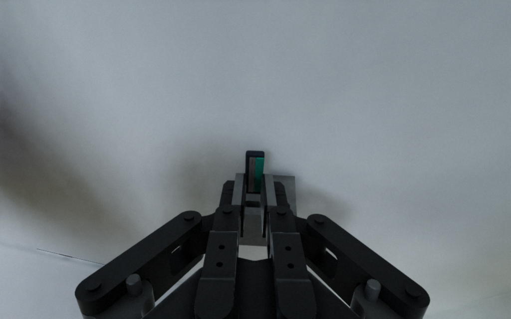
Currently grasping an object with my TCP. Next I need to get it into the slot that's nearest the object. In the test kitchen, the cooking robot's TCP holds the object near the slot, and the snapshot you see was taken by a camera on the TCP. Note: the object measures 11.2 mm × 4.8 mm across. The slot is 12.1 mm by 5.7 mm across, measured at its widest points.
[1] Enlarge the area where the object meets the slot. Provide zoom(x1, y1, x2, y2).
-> zoom(200, 130, 300, 230)
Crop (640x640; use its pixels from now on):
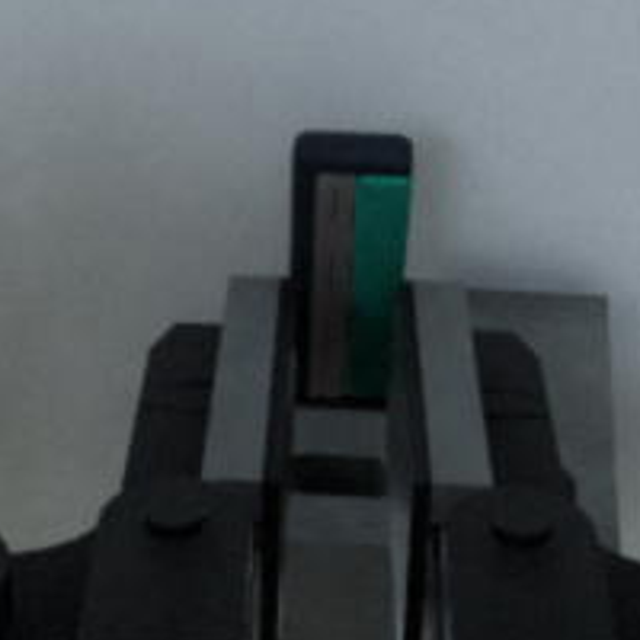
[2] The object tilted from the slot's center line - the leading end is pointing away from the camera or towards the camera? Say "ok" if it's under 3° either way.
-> ok
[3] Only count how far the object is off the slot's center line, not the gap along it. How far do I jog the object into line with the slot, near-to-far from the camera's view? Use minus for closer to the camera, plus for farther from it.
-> +4.1 mm
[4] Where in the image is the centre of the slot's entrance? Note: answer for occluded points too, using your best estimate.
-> (336, 475)
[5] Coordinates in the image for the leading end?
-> (339, 393)
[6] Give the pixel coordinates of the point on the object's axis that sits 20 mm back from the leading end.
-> (346, 273)
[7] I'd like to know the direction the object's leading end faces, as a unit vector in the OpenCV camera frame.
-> [-0.04, 0.67, 0.74]
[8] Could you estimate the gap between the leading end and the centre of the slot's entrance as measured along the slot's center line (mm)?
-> 21.4
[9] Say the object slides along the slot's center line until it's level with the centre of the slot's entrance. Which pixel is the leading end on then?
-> (336, 505)
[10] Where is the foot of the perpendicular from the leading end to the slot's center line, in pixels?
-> (338, 362)
